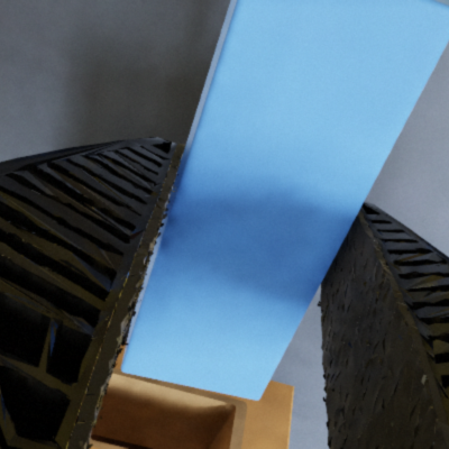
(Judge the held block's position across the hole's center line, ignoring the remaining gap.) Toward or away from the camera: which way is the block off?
Away from the camera
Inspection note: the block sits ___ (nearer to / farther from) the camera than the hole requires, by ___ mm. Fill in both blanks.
Farther from, 5.0 mm
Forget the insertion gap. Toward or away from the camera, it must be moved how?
Toward the camera
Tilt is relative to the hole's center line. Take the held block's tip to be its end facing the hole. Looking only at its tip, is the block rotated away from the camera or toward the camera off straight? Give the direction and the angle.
Toward the camera, 12°
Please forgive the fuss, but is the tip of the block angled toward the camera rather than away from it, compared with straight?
Yes
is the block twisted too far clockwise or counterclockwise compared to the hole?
counterclockwise
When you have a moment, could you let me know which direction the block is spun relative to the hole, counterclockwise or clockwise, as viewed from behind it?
Counterclockwise
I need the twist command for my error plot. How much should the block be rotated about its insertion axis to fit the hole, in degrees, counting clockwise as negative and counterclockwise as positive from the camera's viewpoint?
-3°
